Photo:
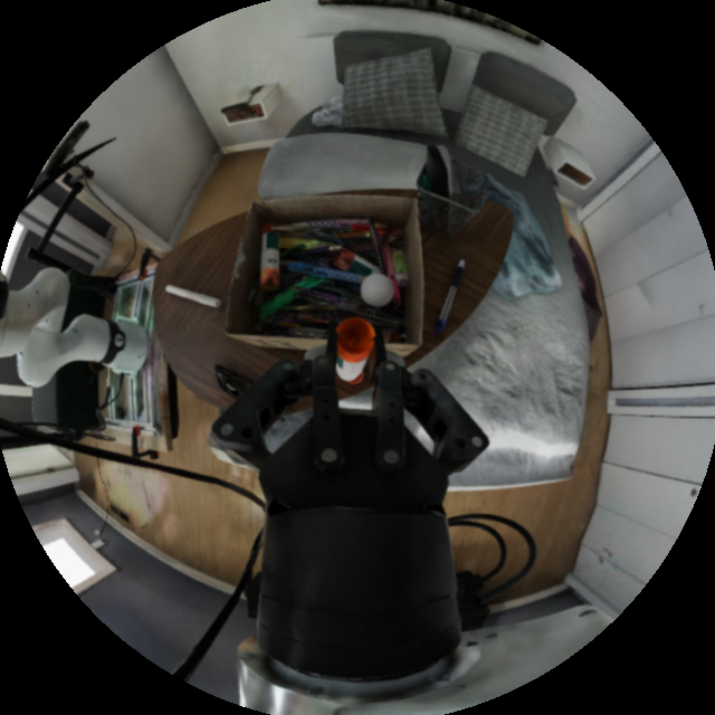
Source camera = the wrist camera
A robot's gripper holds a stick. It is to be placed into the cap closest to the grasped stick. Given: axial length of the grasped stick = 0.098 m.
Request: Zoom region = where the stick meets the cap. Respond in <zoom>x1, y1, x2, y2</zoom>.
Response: <zoom>290, 300, 410, 420</zoom>
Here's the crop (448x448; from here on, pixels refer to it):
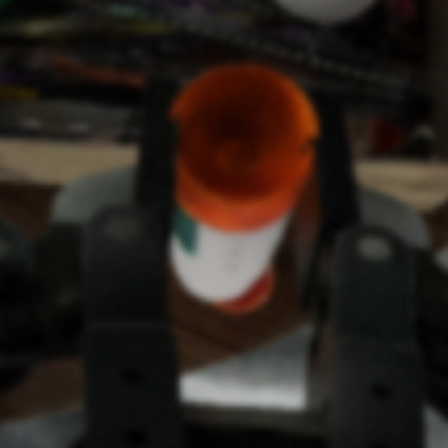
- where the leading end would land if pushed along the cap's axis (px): x=236, y=273
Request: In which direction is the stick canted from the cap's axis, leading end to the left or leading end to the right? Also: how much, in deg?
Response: left, 7°
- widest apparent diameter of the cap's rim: 67 px
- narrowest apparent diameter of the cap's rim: 65 px
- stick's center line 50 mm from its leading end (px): x=227, y=208
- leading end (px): x=217, y=258
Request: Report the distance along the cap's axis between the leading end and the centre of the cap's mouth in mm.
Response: Can't tell exactly when looking along the axis: roughly 67 to 102 mm. A side view would help.
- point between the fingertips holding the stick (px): x=237, y=124
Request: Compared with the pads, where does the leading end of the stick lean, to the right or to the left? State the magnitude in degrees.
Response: right, 2°
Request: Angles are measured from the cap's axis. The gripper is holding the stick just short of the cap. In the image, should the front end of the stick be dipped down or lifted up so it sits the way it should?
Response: up
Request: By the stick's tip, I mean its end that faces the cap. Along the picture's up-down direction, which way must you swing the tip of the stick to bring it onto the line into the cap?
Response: Upward
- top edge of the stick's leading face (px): x=217, y=216
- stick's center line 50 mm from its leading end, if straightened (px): x=199, y=243
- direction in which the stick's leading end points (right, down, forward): [-0.08, 0.27, 0.96]
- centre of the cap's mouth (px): x=236, y=274
